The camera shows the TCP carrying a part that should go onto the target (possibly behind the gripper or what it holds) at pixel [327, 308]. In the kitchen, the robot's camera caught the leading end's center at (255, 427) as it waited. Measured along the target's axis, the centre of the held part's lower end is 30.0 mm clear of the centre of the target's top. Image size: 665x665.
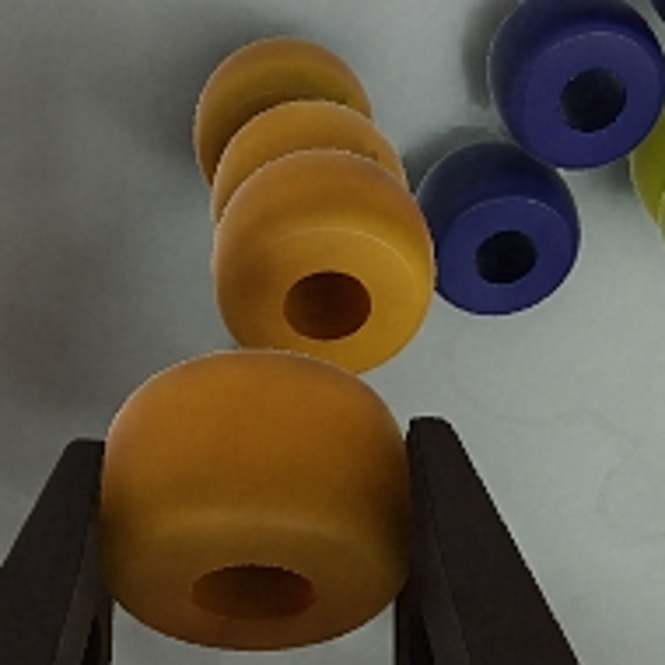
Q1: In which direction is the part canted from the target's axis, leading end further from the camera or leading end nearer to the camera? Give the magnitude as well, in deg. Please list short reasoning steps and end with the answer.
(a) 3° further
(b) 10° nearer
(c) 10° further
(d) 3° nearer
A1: Leading end at (255, 427)
10 mm back along its center line: (254, 514)
If it were straight, that would be at (255, 502)
The difference has a component of 12.8 px further from the camera
At about 7.5 px/mm, that's 12.8 / 7.5 = 1.7 mm
Its back end leans asin(1.7 / 10) = 10° that way, so its leading end points nearer to the camera
Answer: b
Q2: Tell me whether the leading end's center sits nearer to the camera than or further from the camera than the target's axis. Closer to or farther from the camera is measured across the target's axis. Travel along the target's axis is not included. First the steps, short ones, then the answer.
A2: Leading end at (255, 427), target at (327, 308)
Gap along the axis ≈ 30.0 mm
Pushed straight on, it lands at (255, 253)
Its miss has a component of 58.2 px nearer to the camera
Scale that way ≈ 6.76 px/mm
Offset = 58.2 / 6.76 = 8.6 mm
Answer: Nearer
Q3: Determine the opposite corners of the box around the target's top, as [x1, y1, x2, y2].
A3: [224, 221, 428, 385]
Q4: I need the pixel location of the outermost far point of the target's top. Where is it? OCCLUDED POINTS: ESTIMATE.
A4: (329, 385)
